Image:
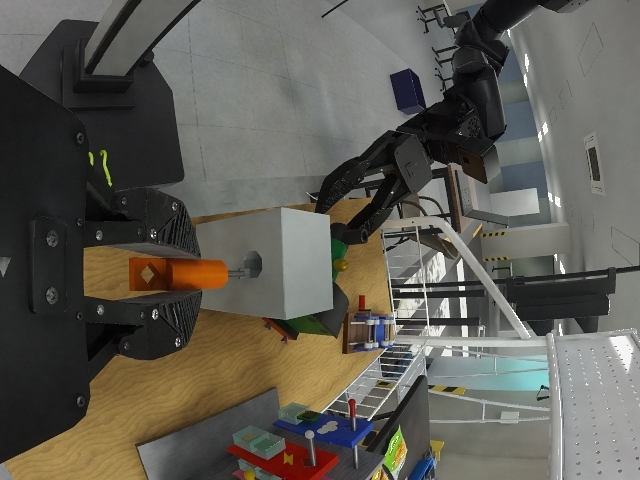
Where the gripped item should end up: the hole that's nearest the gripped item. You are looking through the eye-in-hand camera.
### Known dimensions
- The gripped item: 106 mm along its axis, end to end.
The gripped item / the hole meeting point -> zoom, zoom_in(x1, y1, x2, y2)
zoom_in(150, 230, 270, 350)
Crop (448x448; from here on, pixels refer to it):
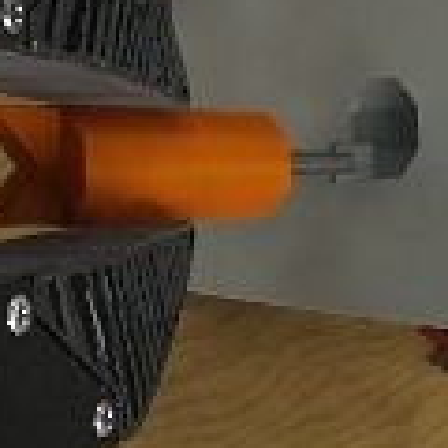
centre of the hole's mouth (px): [384, 128]
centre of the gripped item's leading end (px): [372, 162]
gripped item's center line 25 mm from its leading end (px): [293, 163]
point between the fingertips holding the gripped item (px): [165, 165]
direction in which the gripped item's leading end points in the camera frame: [0.43, 0.07, 0.90]
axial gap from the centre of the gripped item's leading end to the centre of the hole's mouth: 2 mm
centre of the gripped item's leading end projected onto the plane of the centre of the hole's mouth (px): [378, 162]

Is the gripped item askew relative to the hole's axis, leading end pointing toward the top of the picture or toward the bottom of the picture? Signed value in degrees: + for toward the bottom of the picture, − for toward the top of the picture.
1

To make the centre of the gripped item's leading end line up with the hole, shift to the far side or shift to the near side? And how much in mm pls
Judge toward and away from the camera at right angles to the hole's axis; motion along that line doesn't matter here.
2 mm to the near side

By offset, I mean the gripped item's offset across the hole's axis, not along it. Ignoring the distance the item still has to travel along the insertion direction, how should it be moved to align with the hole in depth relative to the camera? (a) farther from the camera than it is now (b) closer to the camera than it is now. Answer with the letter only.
b

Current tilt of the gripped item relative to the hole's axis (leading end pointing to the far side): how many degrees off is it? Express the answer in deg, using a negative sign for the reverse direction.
11

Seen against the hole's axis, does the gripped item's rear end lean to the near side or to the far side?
near side
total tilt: 11 degrees
